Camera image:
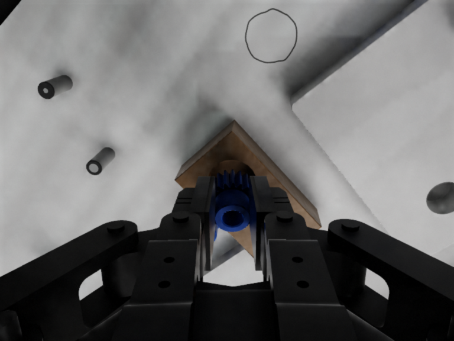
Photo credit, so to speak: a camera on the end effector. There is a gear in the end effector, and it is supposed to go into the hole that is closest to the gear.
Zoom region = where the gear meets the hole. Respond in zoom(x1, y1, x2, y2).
zoom(180, 120, 290, 230)
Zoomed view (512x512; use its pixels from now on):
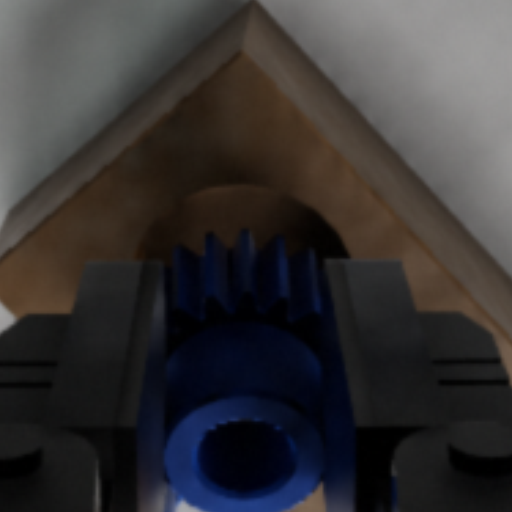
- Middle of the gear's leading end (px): (240, 321)
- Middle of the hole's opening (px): (242, 291)
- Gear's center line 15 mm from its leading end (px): (243, 419)
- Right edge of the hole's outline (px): (356, 309)
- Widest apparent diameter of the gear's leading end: 222 px
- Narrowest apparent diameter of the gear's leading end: 178 px
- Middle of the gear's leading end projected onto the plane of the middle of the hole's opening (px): (244, 296)

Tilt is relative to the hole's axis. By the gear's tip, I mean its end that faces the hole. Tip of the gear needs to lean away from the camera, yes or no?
Yes

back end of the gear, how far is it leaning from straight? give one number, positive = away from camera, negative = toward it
+10°

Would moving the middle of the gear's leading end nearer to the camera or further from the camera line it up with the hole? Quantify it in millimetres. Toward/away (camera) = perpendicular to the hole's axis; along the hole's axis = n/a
0.5 mm nearer

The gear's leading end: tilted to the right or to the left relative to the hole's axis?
Left

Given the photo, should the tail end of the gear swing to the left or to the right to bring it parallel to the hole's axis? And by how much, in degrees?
6° left
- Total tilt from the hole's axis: 12°
